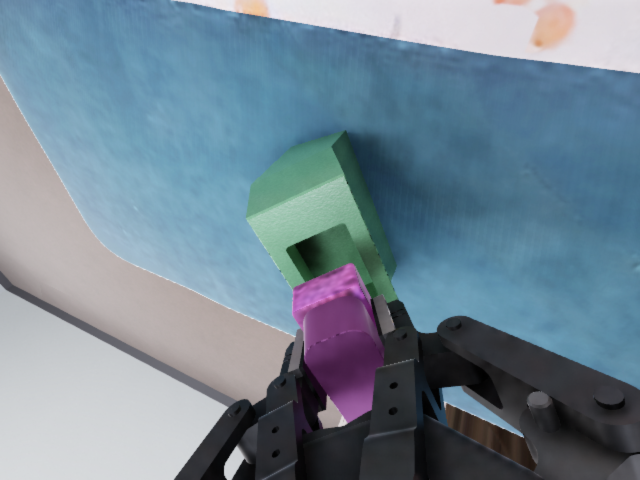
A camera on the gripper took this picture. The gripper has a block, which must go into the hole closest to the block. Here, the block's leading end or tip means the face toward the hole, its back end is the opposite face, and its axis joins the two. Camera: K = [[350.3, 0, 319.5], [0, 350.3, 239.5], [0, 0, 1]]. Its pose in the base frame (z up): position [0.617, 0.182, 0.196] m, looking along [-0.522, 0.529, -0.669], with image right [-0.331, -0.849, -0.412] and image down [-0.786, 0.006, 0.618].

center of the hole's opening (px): (337, 279)
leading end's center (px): (348, 321)
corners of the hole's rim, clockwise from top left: (284, 248), (344, 221), (384, 305), (332, 326)
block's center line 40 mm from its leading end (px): (360, 385)
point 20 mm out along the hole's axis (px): (343, 302)
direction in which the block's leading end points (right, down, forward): [-0.05, -0.46, 0.89]
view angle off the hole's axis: 39°
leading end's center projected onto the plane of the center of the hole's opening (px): (339, 287)
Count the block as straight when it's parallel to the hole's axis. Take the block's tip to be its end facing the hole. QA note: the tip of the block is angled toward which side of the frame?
Right
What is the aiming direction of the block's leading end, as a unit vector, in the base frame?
[-0.09, 0.51, -0.85]
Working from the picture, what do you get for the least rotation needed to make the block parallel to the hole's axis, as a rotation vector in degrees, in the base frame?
[2, -4, -3]
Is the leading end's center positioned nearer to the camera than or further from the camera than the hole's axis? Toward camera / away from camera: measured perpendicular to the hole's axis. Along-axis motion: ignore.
further
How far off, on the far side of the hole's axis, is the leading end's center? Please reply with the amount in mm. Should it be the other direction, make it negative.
+6
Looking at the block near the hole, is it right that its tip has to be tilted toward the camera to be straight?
Yes
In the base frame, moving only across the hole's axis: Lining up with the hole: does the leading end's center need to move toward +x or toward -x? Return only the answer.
+x
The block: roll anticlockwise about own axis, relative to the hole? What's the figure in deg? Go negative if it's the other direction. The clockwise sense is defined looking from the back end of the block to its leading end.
+1
